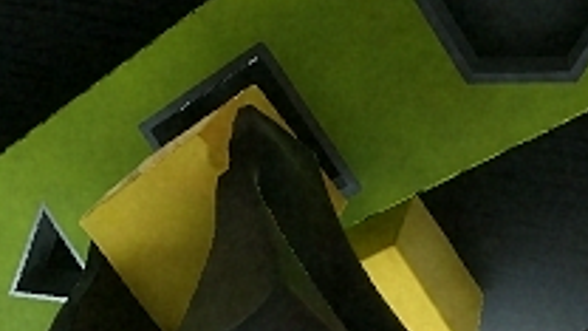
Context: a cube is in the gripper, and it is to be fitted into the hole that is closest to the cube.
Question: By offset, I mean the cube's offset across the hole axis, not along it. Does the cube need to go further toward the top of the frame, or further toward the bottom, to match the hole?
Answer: Further toward the top
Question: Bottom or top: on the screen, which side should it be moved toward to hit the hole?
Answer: top
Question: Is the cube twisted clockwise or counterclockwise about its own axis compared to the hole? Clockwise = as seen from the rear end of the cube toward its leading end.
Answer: Counterclockwise
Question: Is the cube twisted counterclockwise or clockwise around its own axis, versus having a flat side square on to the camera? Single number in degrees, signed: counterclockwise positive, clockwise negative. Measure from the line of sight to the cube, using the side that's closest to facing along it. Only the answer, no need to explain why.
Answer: -18
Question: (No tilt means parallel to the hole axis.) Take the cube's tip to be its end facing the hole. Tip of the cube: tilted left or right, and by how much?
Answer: Left by 4°
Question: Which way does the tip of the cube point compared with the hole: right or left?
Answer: Left
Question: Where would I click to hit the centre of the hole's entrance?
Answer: [244, 156]
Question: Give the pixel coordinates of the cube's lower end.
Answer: [243, 179]
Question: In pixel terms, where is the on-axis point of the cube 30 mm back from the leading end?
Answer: [198, 239]
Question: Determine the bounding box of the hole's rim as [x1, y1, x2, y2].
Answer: [149, 53, 348, 248]
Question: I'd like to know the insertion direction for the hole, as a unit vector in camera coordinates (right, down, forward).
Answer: [0.37, -0.29, 0.88]
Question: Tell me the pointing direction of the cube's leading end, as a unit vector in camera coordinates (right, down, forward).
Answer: [0.30, -0.32, 0.90]
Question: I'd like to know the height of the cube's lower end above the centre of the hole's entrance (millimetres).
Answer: 3.1 mm
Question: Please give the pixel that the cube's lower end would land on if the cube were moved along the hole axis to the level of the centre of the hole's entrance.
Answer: [248, 174]
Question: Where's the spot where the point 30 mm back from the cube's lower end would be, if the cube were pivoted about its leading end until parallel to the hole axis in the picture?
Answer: [188, 233]
